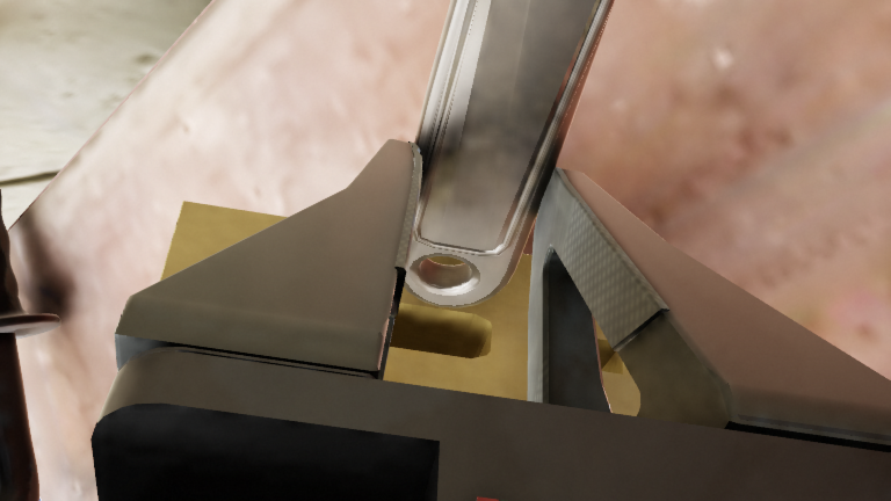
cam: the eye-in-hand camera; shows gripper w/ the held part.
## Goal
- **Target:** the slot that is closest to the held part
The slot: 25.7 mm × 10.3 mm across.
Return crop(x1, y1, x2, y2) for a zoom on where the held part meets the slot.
crop(240, 0, 660, 420)
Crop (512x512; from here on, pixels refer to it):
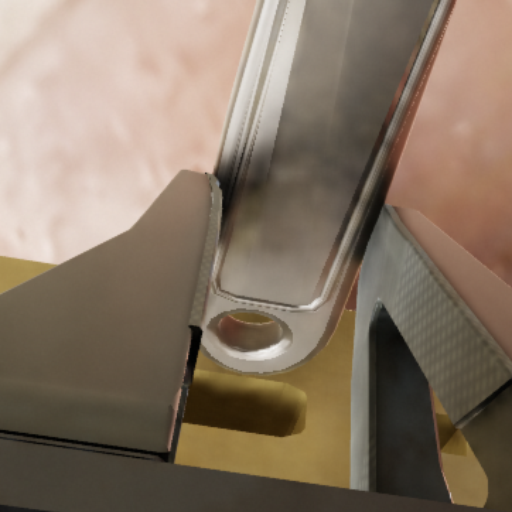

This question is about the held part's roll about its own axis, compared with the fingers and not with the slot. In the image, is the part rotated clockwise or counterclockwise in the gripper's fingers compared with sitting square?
clockwise

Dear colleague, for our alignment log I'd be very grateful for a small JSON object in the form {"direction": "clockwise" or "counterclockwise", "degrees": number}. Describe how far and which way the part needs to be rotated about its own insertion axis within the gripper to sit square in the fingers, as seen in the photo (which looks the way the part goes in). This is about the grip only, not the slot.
{"direction": "counterclockwise", "degrees": 2}

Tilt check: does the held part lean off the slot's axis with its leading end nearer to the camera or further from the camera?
nearer

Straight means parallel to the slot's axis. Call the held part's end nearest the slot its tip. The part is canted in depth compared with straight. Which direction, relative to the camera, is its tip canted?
Toward the camera

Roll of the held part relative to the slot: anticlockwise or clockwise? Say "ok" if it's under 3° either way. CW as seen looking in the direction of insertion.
ok

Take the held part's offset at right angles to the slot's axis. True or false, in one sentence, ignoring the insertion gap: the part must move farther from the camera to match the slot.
False, it must not move farther from the camera.

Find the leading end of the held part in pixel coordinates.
[244, 361]

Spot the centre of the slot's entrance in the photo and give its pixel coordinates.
[232, 402]

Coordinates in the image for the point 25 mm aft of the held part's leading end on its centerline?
[274, 267]

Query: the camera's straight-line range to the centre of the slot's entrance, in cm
18.8 cm

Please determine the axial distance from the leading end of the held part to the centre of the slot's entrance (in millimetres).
11.2

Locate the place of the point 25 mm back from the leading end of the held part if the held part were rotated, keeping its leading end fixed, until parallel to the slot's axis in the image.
[267, 284]

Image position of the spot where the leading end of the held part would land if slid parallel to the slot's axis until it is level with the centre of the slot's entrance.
[235, 390]
